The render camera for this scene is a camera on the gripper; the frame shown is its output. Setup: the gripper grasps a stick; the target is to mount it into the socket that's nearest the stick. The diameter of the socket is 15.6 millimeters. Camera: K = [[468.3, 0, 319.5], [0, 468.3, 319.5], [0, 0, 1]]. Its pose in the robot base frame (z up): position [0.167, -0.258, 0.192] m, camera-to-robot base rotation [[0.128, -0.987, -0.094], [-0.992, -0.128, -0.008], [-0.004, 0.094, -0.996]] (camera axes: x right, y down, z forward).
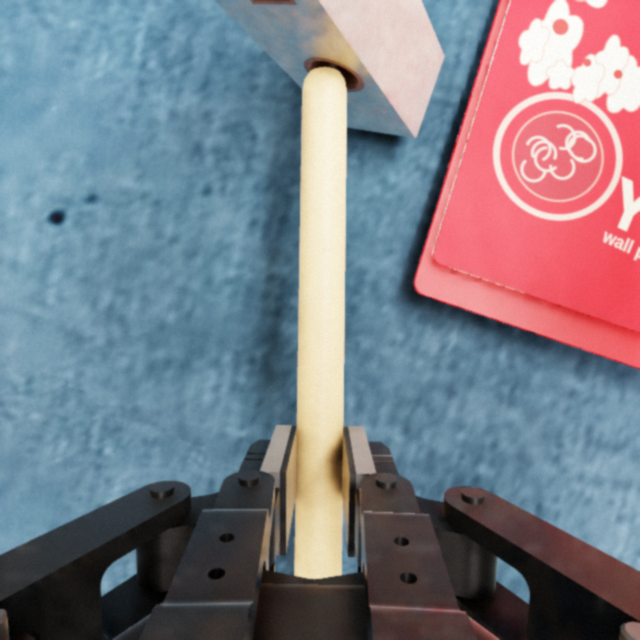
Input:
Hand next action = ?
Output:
Tilt the stick's rear end 18° left, pivoting on its leading end. Shift the stick 3 mm right and 4 mm farther from the camera. Then guide it straight in.
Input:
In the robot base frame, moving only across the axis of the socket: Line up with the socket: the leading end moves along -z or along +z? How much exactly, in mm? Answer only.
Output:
-z, 4 mm
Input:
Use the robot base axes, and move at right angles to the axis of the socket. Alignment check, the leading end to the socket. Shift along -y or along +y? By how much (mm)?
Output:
-y, 3 mm
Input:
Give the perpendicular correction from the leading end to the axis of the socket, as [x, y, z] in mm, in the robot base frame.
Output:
[-0.5, -2.6, -3.9]
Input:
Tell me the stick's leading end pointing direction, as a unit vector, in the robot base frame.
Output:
[0.99, 0.12, 0.02]
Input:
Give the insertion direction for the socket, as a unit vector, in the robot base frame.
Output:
[0.98, -0.20, 0.00]
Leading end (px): x=324, y=69
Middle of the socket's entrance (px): x=334, y=75
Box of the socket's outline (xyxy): [309, 60, 358, 89]
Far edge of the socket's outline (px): x=330, y=85
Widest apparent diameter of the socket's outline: 52 px
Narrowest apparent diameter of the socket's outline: 21 px
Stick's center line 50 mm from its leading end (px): x=322, y=242
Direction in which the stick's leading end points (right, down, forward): [0.01, -0.99, -0.11]
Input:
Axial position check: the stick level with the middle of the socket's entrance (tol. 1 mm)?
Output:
Yes
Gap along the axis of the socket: 1 mm
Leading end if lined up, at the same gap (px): x=333, y=78
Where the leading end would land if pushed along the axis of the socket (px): x=325, y=66
